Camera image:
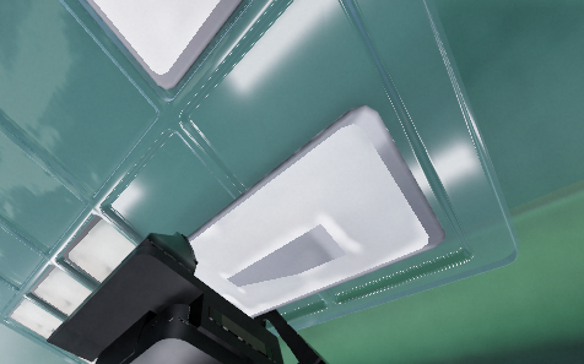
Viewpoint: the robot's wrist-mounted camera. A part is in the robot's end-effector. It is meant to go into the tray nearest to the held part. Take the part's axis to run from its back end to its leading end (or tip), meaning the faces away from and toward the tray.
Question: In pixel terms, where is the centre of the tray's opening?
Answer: (266, 229)
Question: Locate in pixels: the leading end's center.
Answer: (263, 258)
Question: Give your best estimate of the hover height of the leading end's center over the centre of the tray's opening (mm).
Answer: 25.7 mm
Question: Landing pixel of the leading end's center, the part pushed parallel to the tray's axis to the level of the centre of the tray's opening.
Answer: (266, 235)
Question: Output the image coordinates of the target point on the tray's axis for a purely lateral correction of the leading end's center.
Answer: (262, 251)
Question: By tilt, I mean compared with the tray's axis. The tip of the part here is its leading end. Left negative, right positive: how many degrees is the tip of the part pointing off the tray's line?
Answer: -2°
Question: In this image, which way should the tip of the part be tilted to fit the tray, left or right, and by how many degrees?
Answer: Right, 2 degrees
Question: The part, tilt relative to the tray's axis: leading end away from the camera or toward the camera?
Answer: Toward
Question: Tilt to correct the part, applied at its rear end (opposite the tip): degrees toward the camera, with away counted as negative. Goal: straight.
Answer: 4°
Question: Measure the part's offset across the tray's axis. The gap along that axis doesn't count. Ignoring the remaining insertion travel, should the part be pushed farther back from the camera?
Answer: No.
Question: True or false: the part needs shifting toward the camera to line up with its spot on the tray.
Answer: True
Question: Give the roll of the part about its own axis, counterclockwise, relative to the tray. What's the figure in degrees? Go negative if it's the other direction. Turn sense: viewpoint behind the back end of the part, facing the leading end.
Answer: +2
